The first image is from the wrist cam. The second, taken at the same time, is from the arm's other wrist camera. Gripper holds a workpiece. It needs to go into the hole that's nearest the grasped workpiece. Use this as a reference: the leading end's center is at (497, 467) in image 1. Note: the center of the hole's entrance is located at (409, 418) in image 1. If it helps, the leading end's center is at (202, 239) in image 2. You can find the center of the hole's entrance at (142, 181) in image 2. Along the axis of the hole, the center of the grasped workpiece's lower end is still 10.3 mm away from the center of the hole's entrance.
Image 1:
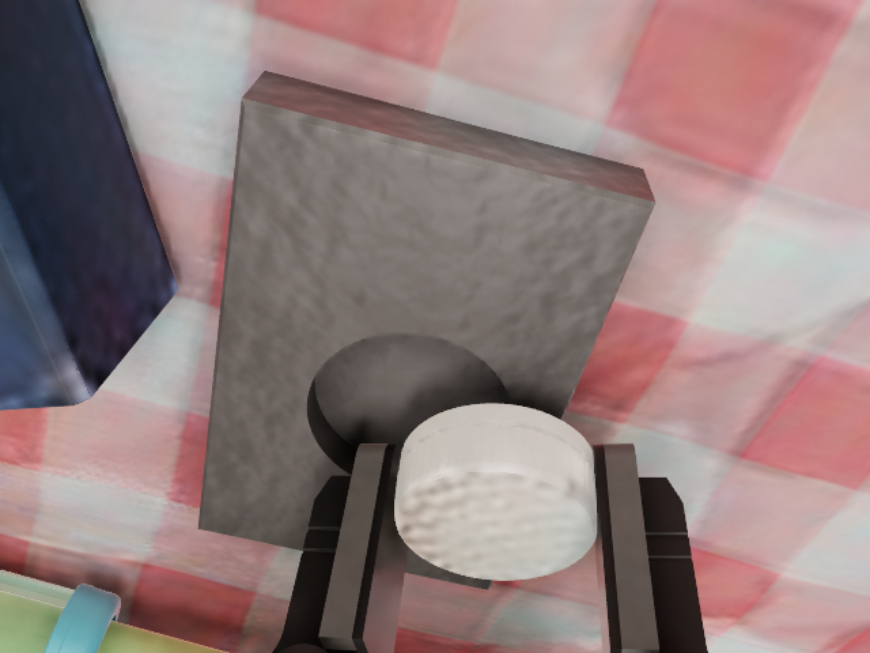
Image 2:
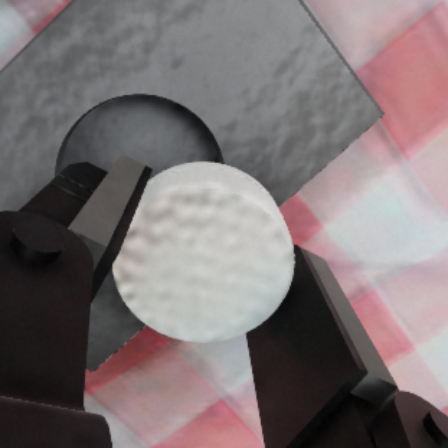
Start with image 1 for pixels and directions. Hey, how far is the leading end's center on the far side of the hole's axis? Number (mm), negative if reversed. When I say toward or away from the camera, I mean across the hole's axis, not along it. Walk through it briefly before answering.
Leading end at (497, 467), hole at (409, 418)
Gap along the axis ≈ 10.3 mm
Pushed straight in, it lands at (497, 430)
Its miss has a component of 4.8 px to the far side
Scale that way ≈ 3.95 px/mm
Offset = 4.8 / 3.95 = 1.2 mm
=> +1.2
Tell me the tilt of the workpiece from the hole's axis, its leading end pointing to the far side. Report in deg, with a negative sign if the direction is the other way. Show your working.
Leading end at (497, 467)
10 mm back along its center line: (495, 513)
If it were straight, that would be at (497, 507)
The difference has a component of 6.9 px to the far side
At about 4.09 px/mm, that's 6.9 / 4.09 = 1.7 mm
Its back end leans asin(1.7 / 10) = 10° that way, so its leading end points to the near side
=> -10
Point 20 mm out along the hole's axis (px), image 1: (398, 493)
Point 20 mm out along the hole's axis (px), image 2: (141, 201)
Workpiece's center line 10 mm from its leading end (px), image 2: (202, 261)
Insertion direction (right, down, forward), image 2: [-0.11, -0.23, 0.97]
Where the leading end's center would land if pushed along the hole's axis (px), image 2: (196, 225)
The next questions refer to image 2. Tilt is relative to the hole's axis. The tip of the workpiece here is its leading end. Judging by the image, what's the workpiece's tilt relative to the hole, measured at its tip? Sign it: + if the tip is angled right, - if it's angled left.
7°
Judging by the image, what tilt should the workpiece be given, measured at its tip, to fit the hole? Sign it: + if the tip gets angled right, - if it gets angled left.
-7°
